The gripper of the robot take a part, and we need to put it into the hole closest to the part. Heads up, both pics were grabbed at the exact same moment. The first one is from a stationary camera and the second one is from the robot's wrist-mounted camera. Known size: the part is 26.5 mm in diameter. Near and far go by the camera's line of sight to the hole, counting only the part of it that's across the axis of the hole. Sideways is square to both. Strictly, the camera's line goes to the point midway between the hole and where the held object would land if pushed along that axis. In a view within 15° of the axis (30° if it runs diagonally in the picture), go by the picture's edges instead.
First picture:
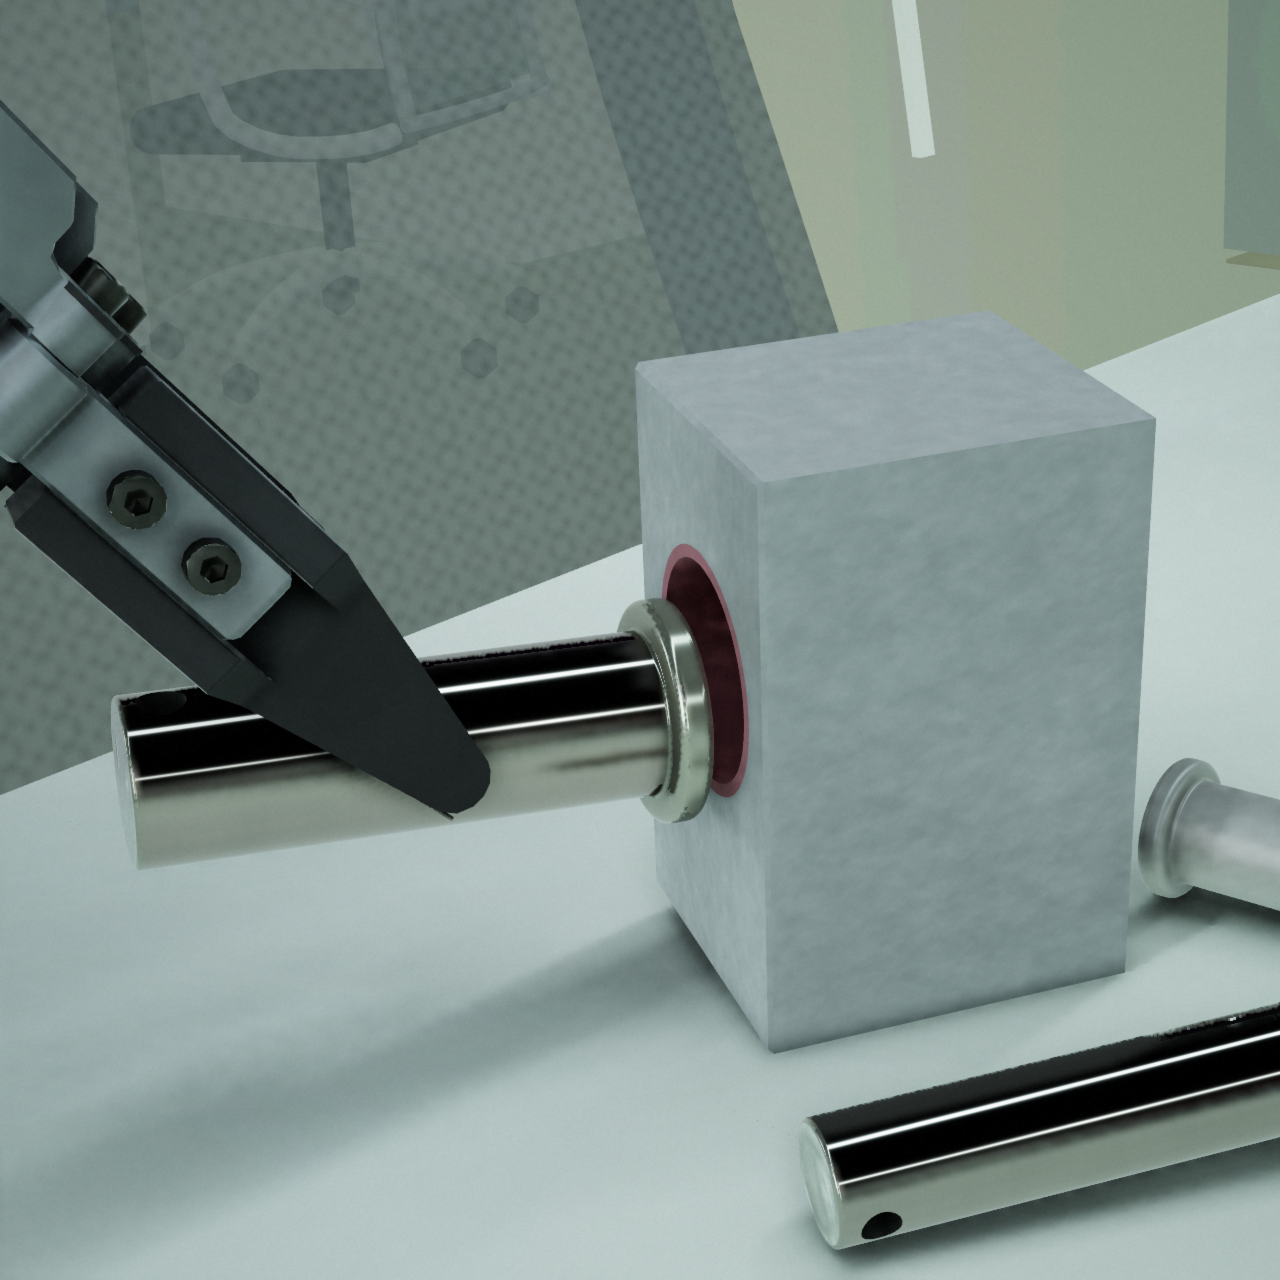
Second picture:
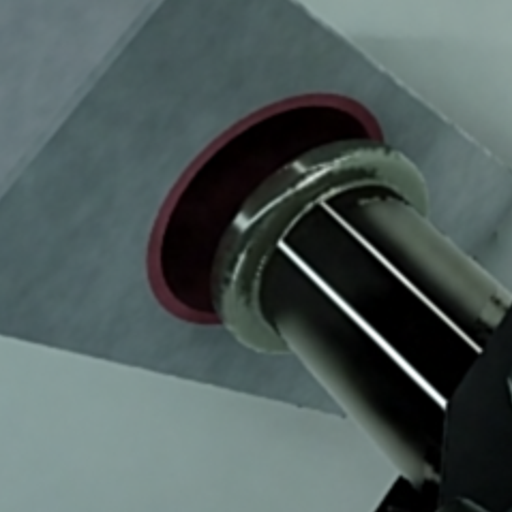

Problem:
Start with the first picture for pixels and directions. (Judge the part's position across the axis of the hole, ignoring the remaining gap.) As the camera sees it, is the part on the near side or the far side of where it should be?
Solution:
the far side

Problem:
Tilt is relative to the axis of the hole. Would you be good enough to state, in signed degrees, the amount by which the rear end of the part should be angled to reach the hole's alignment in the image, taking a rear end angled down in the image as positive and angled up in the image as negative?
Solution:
+3°

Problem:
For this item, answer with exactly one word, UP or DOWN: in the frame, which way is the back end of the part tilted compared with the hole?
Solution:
UP

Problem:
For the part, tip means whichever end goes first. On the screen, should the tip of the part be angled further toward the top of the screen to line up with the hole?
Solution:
Yes

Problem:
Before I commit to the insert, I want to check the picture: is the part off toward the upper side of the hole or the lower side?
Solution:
It's off toward the lower side in the picture.

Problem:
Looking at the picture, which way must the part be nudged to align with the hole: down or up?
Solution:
Up
